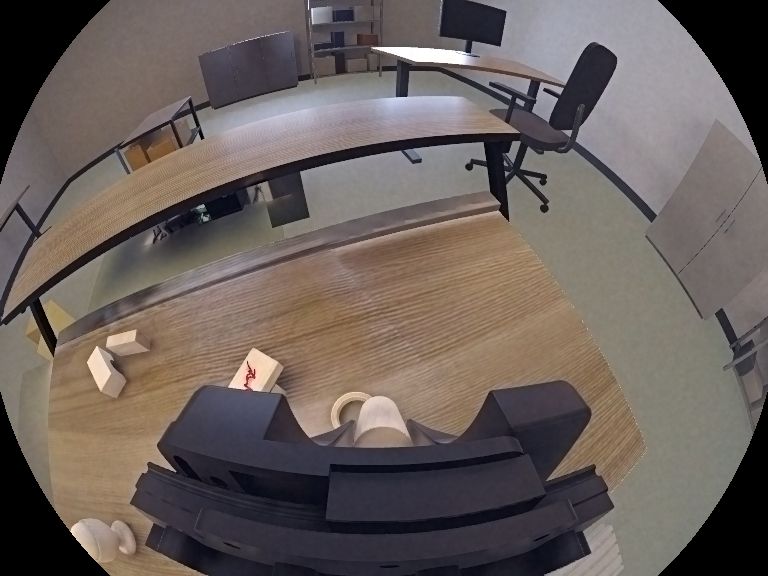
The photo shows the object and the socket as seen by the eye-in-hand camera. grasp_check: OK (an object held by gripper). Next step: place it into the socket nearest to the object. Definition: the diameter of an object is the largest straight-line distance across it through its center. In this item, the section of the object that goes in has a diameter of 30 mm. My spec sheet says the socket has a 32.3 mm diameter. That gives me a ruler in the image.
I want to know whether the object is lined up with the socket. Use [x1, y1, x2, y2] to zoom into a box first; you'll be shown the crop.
[310, 350, 450, 490]
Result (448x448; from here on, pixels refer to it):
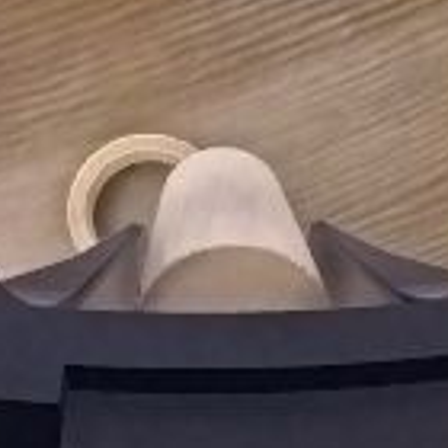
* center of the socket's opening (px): (147, 209)
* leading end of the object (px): (222, 206)
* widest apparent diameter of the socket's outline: 129 px
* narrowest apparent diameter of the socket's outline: 122 px
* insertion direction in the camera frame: [-0.02, 0.56, 0.83]
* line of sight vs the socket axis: 8.3°
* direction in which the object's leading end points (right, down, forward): [-0.03, 0.24, 0.97]

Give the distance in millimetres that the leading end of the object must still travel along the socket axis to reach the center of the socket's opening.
Unclear from nearly end-on: roughly 0 to 19 mm. A look from the side would settle it.
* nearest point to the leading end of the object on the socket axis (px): (143, 203)
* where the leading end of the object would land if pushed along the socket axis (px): (221, 212)

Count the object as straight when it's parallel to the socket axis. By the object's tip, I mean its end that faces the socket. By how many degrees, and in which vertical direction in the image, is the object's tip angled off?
20.2° up

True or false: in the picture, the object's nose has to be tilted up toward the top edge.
False

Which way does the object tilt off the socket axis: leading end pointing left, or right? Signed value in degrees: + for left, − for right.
0.7
